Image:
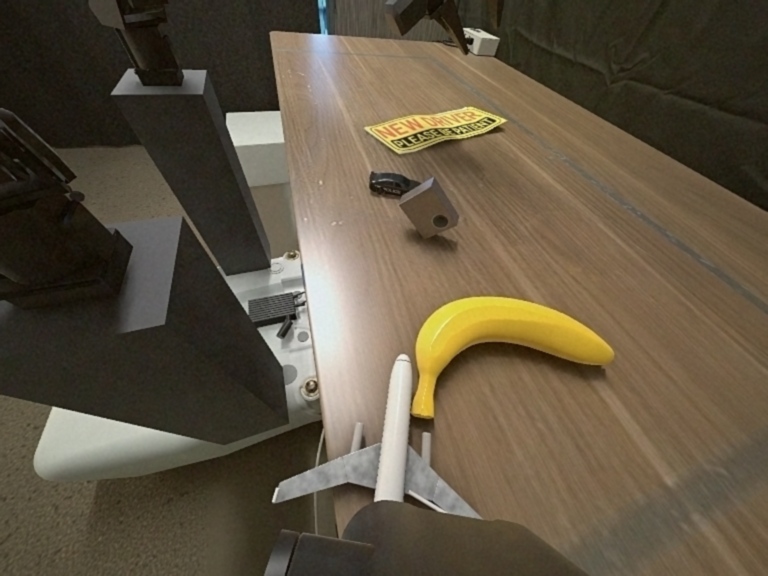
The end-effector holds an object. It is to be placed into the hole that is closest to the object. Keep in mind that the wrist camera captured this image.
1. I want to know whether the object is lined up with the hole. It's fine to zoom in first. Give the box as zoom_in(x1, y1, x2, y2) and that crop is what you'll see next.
zoom_in(270, 140, 590, 460)
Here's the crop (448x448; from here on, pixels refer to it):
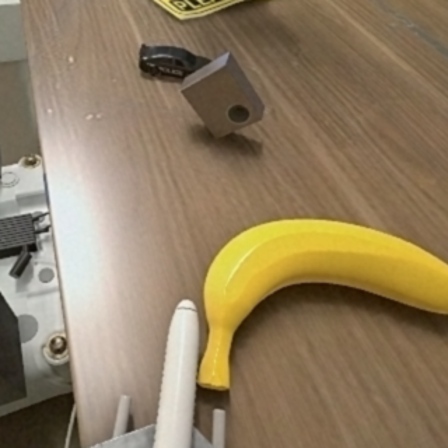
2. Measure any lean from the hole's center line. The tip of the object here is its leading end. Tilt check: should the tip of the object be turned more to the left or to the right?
right
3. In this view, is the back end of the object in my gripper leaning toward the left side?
No
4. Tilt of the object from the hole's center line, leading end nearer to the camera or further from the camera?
Nearer
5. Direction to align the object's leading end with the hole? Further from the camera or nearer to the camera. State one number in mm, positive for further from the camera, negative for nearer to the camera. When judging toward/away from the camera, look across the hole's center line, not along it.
-7.3
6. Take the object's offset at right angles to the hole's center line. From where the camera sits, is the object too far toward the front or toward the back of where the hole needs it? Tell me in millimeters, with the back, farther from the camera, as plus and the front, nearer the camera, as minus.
+7.3 mm
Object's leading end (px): (187, 299)
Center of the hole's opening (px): (238, 114)
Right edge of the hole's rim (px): (249, 116)
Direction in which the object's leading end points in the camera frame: [0.14, -0.82, 0.55]
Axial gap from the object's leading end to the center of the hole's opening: 151.1 mm
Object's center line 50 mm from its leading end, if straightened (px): (158, 403)
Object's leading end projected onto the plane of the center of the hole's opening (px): (236, 122)
